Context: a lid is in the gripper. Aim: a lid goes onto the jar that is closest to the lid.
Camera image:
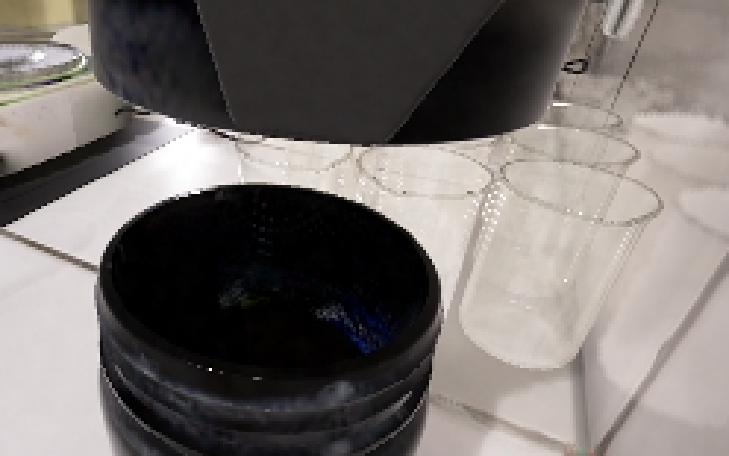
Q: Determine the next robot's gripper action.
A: Shift the lid 4.7 mm left and 7.7 mm to the near side. Then guide it straight on.
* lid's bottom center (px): [309, 73]
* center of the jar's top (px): [267, 251]
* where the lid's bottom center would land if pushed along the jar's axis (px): [295, 231]
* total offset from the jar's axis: 9.0 mm
